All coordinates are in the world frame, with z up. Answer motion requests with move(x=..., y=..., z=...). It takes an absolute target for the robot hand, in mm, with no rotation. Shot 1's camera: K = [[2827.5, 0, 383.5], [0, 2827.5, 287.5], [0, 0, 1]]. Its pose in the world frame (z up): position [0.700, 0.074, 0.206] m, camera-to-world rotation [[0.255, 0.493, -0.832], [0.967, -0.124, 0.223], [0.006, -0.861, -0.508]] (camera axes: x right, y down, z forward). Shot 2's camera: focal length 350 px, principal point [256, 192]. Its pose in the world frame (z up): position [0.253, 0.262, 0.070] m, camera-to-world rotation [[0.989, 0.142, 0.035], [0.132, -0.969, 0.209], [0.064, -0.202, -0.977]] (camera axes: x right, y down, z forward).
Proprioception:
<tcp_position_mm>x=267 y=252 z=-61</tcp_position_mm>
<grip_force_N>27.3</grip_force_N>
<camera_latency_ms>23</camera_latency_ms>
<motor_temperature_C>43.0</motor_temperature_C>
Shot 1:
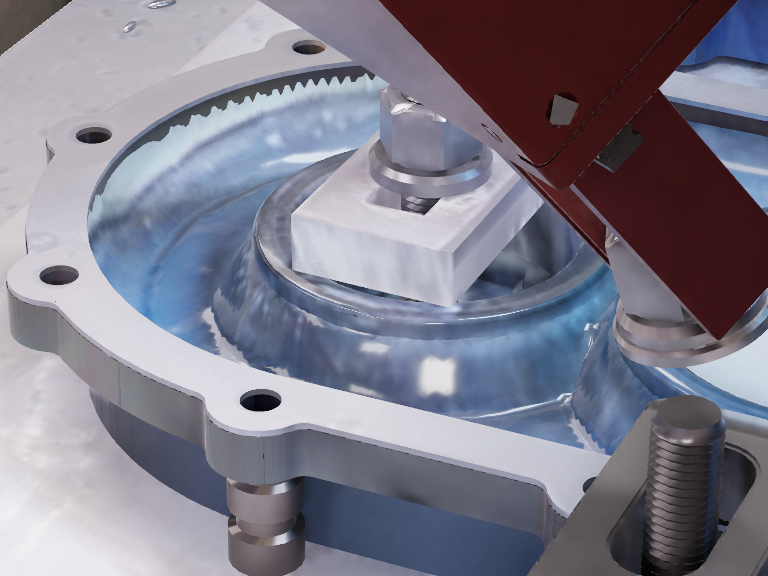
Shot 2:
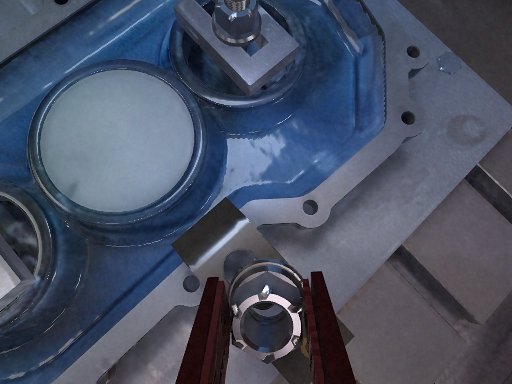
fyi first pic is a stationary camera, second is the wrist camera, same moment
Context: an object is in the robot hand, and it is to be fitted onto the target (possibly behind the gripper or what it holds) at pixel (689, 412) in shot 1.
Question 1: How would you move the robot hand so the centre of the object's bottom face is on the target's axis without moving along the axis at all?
move(x=267, y=252, z=-61)

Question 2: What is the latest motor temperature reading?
43.0 C
